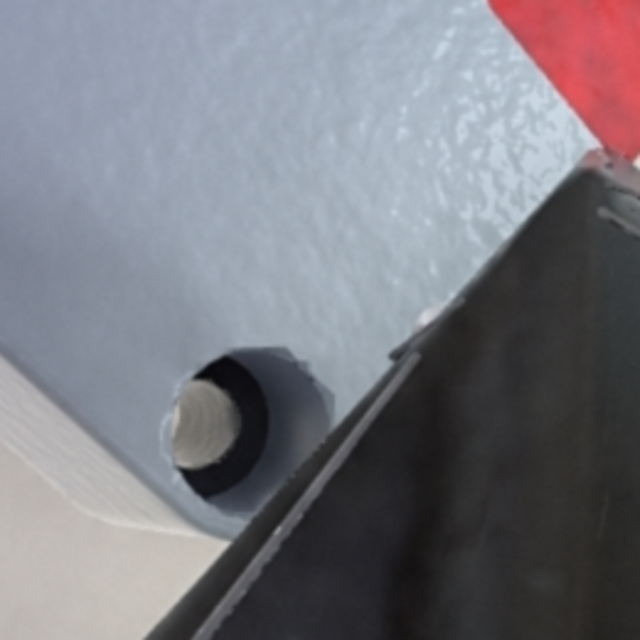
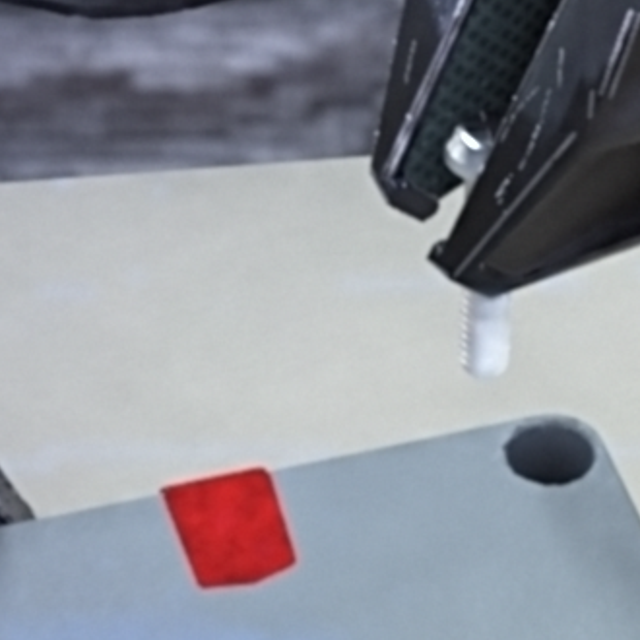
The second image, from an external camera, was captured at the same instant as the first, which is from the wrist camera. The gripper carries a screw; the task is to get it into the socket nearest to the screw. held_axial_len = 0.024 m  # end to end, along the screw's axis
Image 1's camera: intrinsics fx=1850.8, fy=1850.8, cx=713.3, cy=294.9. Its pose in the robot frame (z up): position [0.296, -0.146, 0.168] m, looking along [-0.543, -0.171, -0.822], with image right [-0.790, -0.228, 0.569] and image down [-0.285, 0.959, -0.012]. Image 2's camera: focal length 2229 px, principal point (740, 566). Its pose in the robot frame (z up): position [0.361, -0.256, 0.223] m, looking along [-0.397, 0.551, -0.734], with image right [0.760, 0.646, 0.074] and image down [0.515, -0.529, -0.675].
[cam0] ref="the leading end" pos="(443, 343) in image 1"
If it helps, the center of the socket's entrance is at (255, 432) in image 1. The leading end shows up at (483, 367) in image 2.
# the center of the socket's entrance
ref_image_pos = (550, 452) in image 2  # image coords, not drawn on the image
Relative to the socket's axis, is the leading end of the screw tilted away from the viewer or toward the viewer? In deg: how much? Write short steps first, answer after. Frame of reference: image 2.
Leading end at (483, 367)
20 mm back along its center line: (490, 169)
If it were straight, that would be at (480, 180)
The difference has a component of 11.6 px away from the viewer
At about 7.83 px/mm, that's 11.6 / 7.83 = 1.5 mm
Its back end leans asin(1.5 / 20) = 4° that way, so its leading end points toward the viewer
So: Toward, 4 degrees

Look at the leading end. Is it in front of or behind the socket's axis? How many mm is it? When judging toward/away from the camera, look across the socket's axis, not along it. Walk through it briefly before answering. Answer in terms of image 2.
Image 2: leading end at (483, 367), socket at (550, 452)
Image 1: leading end at (443, 343), socket at (255, 432)
Let g be the gap along the axis, d the offset away from image 2's camera, and s the offset to the right in image 2
s ≈ -5.9 mm
In image 2 it looks 7.1 mm out along the axis: 0.71 g + 0.7 d + 0.01 s = 7.1
In image 1 it looks -5.1 mm across the axis (down is positive): 0.79 d + 0.61 s = -5.1
Solving: g = 12.0 mm, d = -1.9 mm
So: In front, 1.9 mm

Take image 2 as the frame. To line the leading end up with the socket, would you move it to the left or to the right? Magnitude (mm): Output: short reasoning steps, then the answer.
Leading end at (483, 367), socket at (550, 452)
Gap along the axis ≈ 12.1 mm
Pushed straight in, it lands at (485, 467)
Its miss has a component of 65.6 px to the left
Scale that way ≈ 11.17 px/mm
Offset = 65.6 / 11.17 = 5.9 mm
So: Right, 5.9 mm

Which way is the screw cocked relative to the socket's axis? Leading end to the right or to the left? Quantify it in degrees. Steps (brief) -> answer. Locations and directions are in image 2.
Leading end at (483, 367)
20 mm back along its center line: (490, 169)
If it were straight, that would be at (480, 180)
The difference has a component of 9.0 px to the right
At about 12.7 px/mm, that's 9.0 / 12.7 = 0.7 mm
Its back end leans asin(0.7 / 20) = 2° that way, so its leading end points to the left
So: Left, 2 degrees
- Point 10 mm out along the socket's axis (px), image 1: (336, 443)
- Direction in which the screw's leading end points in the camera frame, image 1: [-0.57, -0.07, 0.82]
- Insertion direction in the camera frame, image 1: [-0.57, 0.01, 0.82]
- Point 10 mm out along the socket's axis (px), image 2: (551, 370)
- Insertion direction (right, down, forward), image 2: [-0.07, 0.67, 0.73]
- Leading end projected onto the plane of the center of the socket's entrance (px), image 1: (336, 341)

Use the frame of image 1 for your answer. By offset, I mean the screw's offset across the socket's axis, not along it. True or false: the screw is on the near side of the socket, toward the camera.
False

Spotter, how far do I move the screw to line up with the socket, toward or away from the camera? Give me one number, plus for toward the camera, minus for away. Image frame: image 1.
+3.9 mm
